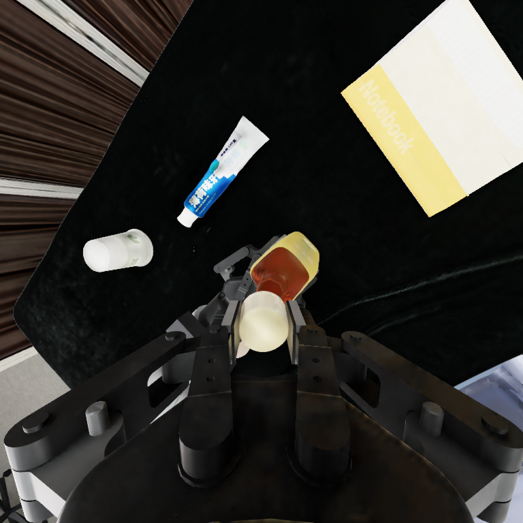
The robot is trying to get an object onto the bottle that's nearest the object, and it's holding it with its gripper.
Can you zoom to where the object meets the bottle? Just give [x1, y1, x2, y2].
[200, 260, 310, 370]
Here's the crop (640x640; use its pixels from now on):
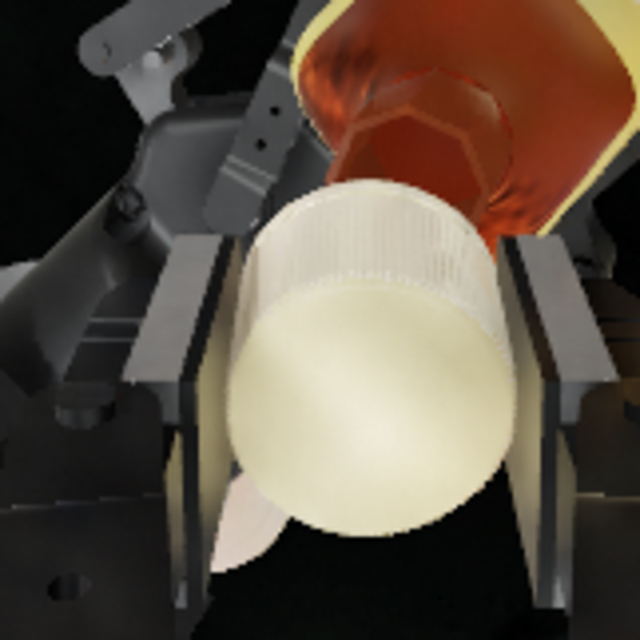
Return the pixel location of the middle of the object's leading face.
(371, 299)
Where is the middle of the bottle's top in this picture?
(407, 187)
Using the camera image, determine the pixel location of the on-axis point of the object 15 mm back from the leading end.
(372, 363)
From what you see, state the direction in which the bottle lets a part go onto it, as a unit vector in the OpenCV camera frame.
[0.25, -0.20, 0.95]
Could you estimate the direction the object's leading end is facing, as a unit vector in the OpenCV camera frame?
[0.01, -0.25, 0.97]
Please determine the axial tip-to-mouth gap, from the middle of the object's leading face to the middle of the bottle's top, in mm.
37.3 mm
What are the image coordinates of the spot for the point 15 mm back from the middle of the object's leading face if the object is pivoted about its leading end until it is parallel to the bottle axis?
(338, 355)
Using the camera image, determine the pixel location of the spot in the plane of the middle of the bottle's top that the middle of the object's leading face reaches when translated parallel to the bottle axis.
(434, 196)
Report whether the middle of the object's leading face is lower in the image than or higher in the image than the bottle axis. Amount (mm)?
Lower, 1.0 mm
